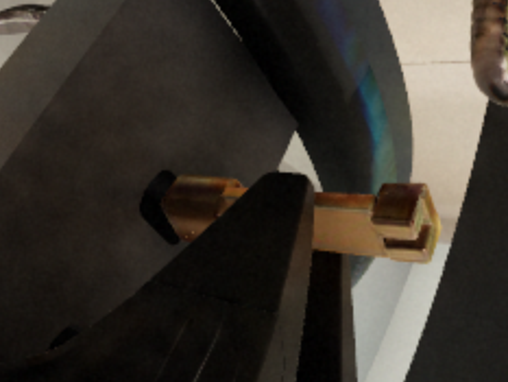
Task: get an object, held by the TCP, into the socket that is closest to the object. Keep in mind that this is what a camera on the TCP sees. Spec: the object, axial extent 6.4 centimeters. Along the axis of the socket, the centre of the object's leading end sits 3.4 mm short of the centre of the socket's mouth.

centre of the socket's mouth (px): [169, 206]
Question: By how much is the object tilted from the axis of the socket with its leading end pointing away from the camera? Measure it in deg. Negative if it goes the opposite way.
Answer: -4.7
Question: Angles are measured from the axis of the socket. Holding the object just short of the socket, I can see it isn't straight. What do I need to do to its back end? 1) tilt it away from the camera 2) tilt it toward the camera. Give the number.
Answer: 2
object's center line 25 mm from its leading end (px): [262, 217]
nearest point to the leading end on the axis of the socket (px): [178, 208]
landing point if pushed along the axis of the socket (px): [168, 205]
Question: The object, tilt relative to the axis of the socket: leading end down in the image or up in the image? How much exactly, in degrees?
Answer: 0.9° down
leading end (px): [178, 207]
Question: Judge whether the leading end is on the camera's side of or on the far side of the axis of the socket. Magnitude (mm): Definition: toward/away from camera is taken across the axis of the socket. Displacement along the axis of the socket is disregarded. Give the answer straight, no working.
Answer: 0 mm
